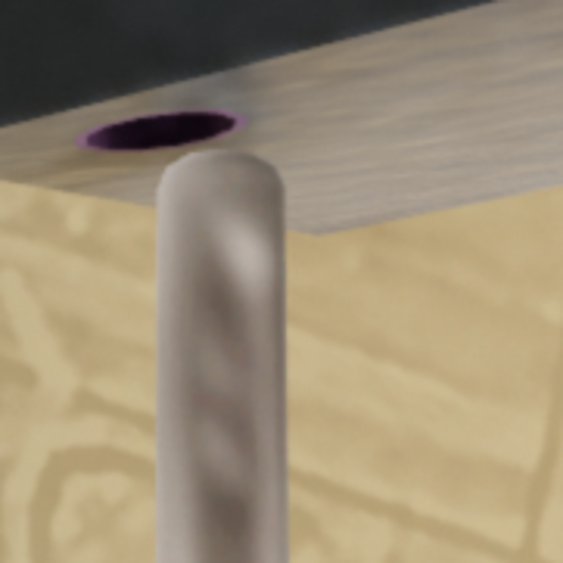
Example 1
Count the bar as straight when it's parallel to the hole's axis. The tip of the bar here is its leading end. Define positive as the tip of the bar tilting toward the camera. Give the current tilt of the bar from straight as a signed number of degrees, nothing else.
7
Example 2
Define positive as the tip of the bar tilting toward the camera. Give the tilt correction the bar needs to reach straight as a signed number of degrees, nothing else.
-7
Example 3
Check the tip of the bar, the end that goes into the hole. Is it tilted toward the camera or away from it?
Toward the camera
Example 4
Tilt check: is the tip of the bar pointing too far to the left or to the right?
right
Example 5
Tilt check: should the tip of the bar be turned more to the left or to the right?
left
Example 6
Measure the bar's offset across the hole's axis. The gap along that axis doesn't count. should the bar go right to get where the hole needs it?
no
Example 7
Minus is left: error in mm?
5.2 mm
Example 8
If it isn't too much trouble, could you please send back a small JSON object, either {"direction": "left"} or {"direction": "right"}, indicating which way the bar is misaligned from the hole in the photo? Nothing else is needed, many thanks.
{"direction": "right"}
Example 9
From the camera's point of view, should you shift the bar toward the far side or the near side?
The near side
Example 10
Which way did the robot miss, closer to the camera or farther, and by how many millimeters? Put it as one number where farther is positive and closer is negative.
+2.1 mm
